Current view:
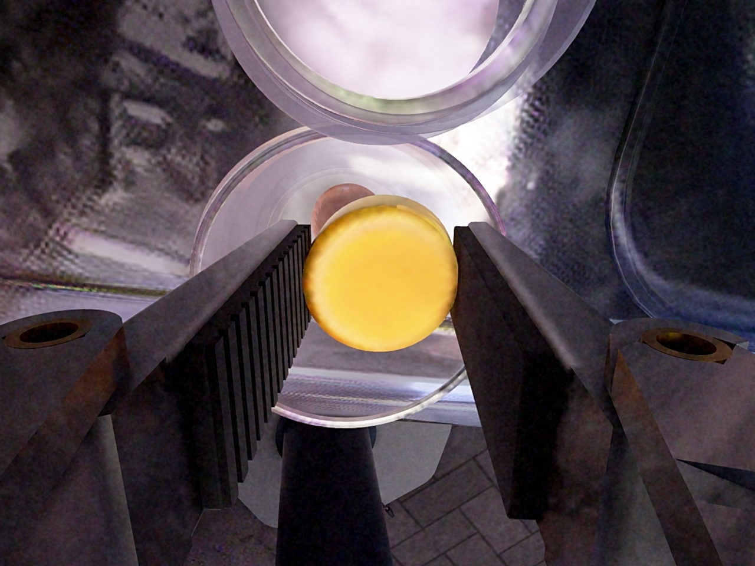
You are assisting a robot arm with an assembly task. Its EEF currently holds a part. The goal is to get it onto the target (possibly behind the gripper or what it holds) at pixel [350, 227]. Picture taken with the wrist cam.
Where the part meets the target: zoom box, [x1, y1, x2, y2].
[210, 130, 480, 400]
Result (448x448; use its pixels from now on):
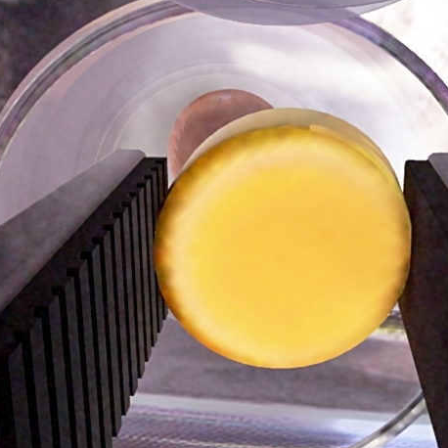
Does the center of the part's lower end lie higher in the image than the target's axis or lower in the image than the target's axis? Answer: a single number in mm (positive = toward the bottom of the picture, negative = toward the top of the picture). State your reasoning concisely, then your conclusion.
Leading end at (284, 222), target at (232, 162)
Gap along the axis ≈ 46.2 mm
Pushed straight on, it lands at (250, 147)
Its miss has a component of 14.6 px toward the top of the picture
Scale that way ≈ 5.22 px/mm
Offset = 14.6 / 5.22 = 2.8 mm
So: -2.8
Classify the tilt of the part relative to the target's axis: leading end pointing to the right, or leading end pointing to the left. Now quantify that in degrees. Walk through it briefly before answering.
Leading end at (284, 222)
10 mm back along its center line: (284, 246)
If it were straight, that would be at (296, 246)
The difference has a component of 11.6 px to the left
At about 7.93 px/mm, that's 11.6 / 7.93 = 1.5 mm
Its tail end leans asin(1.5 / 10) = 9° that way, so its leading end points to the right
So: 9° right
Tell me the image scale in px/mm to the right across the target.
5.3
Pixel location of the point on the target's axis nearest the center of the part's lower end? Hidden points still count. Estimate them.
(259, 242)
